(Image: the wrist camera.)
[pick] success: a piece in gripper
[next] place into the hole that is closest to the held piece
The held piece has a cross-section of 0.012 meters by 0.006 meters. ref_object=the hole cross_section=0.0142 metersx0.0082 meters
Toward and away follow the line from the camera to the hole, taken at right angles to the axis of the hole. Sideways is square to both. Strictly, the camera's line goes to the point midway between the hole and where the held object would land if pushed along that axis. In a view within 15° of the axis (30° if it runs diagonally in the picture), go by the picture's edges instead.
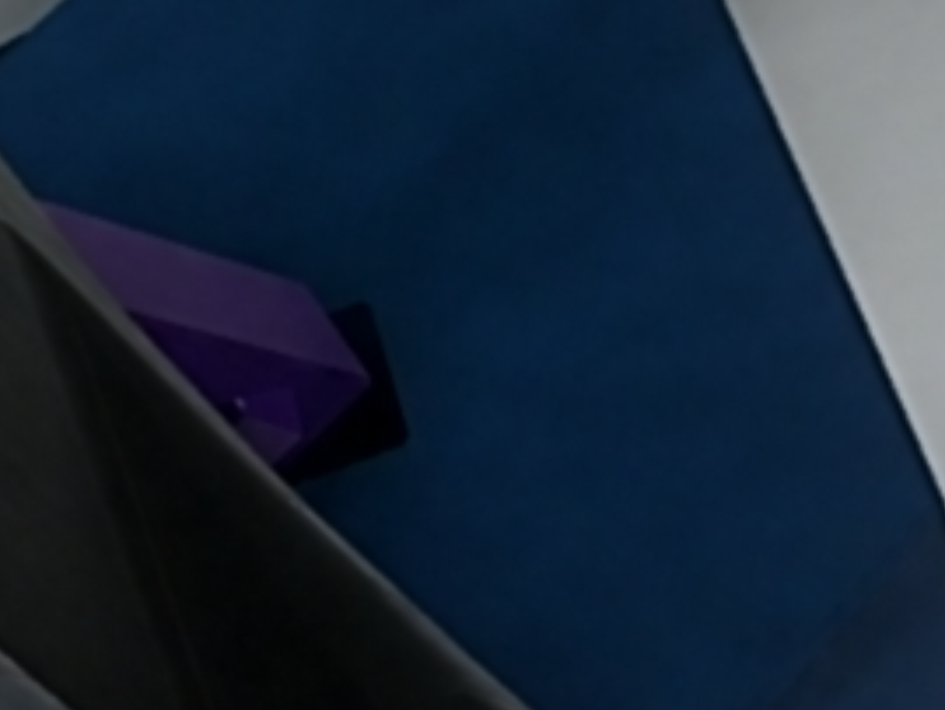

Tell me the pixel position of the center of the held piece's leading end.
[244, 423]
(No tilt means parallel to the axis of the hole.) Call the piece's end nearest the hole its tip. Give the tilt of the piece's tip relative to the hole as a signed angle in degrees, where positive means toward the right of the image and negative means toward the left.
+23°
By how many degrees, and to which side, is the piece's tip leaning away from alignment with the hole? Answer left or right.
23 degrees, right
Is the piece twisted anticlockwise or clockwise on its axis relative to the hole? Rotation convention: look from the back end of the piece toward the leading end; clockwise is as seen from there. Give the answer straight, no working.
anticlockwise
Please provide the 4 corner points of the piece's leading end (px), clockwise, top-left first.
[117, 461], [304, 280], [377, 383], [185, 567]
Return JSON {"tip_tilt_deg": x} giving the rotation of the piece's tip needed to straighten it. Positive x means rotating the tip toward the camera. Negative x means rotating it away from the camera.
{"tip_tilt_deg": 12}
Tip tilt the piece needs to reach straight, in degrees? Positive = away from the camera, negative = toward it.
-12°
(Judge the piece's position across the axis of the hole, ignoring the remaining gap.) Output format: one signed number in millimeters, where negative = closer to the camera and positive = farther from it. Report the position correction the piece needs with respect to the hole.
2.7
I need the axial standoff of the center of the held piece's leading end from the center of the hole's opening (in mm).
3.6
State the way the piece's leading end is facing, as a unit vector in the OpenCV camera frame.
[0.50, 0.25, 0.83]
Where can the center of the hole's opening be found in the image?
[242, 423]
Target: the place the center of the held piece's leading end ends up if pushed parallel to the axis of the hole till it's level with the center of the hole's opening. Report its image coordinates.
[269, 464]
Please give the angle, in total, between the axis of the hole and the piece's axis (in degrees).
26
